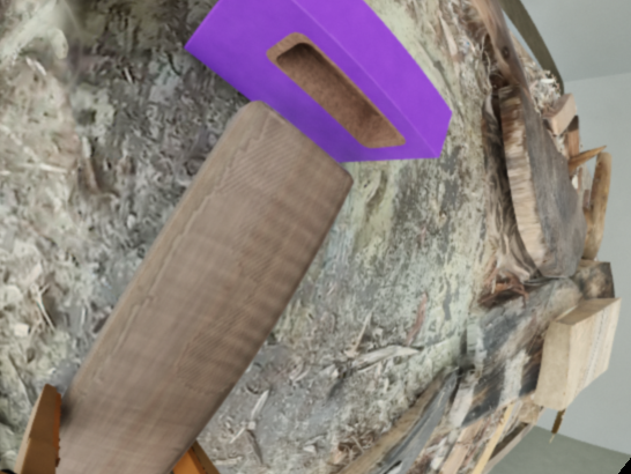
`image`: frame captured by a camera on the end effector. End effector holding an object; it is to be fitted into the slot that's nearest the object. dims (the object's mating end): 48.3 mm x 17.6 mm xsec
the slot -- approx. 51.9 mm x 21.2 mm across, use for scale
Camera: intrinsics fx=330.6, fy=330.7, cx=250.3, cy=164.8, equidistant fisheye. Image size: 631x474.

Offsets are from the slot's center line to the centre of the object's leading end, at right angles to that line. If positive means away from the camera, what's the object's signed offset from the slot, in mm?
+6.5 mm
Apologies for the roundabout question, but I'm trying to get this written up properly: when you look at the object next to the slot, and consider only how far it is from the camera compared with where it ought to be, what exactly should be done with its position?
Move it closer to the camera
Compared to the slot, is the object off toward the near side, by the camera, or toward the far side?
Toward the far side, 6.5 mm.
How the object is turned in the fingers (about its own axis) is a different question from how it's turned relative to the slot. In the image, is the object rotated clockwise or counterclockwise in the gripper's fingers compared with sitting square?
counterclockwise
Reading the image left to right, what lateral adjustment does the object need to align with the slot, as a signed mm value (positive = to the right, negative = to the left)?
+4.6 mm
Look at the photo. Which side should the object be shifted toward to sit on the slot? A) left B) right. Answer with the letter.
B
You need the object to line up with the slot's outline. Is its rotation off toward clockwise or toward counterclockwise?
It's off toward counterclockwise.
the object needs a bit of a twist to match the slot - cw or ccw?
cw
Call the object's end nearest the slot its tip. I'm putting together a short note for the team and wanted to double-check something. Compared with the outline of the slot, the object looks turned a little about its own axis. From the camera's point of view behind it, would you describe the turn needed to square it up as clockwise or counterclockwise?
Clockwise
